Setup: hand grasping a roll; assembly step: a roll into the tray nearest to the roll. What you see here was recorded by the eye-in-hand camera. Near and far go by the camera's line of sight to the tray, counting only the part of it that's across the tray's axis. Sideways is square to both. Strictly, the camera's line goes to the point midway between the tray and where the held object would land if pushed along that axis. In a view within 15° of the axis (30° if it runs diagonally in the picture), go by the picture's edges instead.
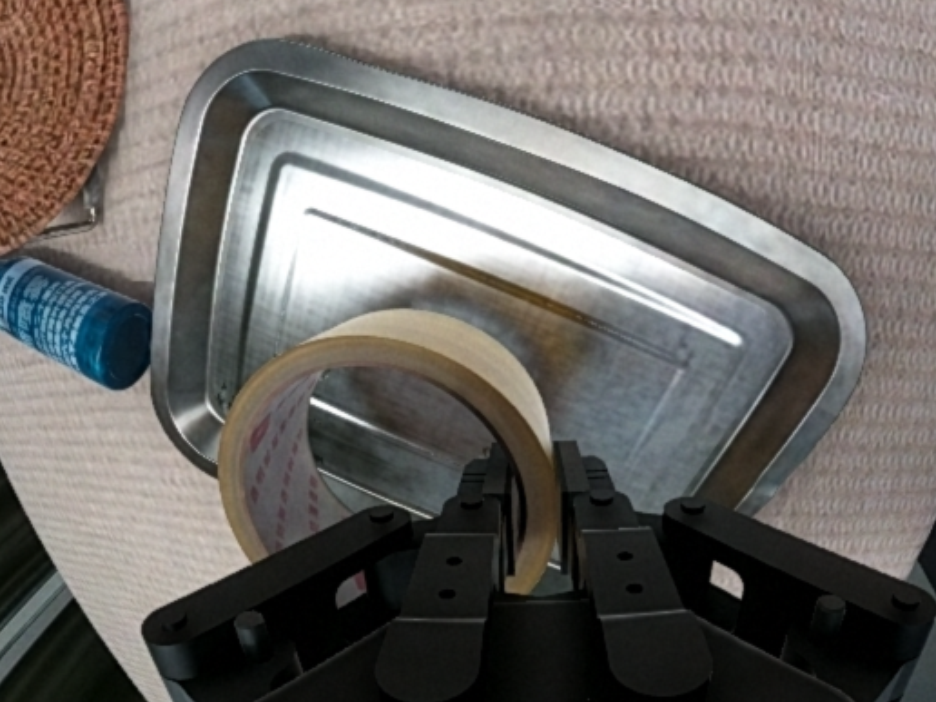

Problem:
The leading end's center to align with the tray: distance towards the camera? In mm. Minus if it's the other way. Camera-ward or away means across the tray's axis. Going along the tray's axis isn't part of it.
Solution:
17.6

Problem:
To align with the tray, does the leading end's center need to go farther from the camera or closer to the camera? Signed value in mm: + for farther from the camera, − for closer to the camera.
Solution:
-17.6

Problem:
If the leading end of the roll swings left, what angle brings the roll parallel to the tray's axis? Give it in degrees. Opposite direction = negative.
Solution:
0

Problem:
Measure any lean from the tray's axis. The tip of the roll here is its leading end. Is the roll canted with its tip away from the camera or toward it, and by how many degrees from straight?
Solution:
Tip away from the camera, 14°

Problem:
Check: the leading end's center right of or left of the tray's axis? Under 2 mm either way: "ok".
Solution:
ok

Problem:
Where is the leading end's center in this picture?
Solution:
(412, 440)

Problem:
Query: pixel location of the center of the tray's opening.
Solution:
(444, 387)

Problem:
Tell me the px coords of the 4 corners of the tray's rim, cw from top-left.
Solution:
(215, 58), (860, 314), (633, 631), (168, 436)

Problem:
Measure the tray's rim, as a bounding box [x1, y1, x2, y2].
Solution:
[168, 58, 860, 631]

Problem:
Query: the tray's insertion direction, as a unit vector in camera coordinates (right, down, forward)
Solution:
[0.14, -0.42, 0.89]

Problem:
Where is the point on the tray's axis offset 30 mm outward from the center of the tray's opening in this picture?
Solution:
(419, 431)

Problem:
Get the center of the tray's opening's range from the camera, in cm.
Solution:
19.1 cm

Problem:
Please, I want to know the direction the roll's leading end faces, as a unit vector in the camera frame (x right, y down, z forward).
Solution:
[0.01, -0.24, 0.97]

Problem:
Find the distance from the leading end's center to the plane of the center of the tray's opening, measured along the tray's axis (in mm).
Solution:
11.9 mm

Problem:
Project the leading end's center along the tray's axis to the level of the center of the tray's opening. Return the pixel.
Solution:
(422, 422)

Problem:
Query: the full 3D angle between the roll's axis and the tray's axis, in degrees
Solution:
14°
